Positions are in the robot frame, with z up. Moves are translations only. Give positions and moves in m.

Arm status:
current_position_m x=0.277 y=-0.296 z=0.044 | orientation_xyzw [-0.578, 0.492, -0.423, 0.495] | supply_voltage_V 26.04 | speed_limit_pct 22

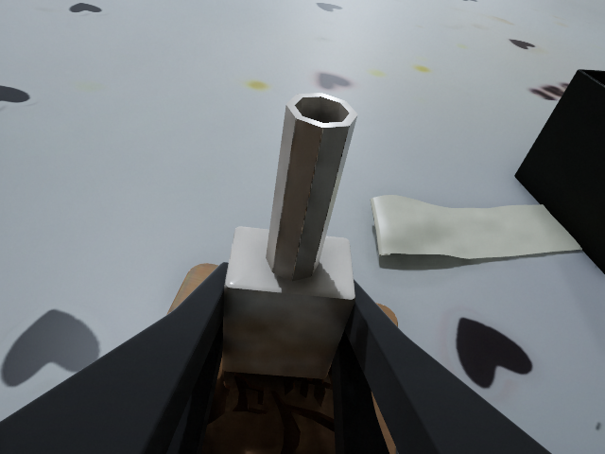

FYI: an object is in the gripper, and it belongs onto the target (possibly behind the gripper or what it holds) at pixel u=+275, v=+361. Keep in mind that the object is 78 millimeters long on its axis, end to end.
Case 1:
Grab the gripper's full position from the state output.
x=0.277 y=-0.296 z=0.044
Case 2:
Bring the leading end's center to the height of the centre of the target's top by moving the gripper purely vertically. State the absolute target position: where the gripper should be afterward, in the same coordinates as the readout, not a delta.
x=0.277 y=-0.296 z=0.041
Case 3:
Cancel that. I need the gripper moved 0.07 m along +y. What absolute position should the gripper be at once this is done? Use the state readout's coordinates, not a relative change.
x=0.277 y=-0.226 z=0.044
